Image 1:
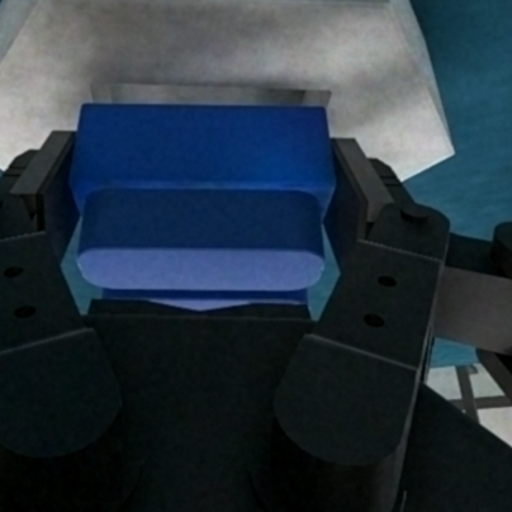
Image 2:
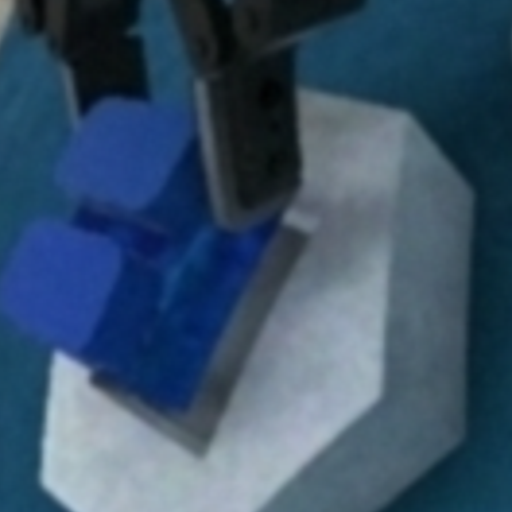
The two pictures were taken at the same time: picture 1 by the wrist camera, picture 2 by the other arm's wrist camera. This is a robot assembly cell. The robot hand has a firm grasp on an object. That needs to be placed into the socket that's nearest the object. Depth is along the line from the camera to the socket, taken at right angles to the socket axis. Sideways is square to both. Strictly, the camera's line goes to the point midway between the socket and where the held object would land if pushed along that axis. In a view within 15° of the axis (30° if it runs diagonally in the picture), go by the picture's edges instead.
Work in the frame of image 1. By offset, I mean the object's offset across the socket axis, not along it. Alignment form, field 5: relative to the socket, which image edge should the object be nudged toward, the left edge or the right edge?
Right edge

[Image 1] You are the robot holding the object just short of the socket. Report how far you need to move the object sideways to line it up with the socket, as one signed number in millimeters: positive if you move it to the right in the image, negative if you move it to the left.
+0.9 mm

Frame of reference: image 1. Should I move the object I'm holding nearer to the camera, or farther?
I should move it farther.

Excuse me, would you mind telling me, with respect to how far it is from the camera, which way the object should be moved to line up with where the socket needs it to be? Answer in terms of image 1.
Farther from the camera

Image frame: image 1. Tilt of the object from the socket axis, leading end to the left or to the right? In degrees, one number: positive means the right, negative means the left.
0
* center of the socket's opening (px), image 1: x=207, y=148
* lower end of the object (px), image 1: x=203, y=164
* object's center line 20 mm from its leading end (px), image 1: x=202, y=231
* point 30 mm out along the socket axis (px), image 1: x=206, y=245
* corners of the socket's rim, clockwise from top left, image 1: x=89, y=82, x=333, y=89, x=295, y=198, x=110, y=193
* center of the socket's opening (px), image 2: x=189, y=303
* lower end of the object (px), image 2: x=178, y=269
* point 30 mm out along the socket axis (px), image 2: x=113, y=264
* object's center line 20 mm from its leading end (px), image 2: x=127, y=239
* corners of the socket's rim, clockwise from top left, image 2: x=188, y=174, x=321, y=217, x=203, y=461, x=86, y=383
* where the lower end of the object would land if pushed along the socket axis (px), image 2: x=198, y=281
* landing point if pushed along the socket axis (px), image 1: x=204, y=138

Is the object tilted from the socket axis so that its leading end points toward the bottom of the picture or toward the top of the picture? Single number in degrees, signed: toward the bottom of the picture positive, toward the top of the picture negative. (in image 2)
1

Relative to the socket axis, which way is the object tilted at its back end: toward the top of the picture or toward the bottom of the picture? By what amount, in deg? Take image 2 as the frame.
1° up

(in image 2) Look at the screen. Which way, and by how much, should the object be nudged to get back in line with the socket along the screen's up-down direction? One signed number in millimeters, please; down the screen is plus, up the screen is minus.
+6.2 mm

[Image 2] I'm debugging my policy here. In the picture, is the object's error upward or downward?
Upward
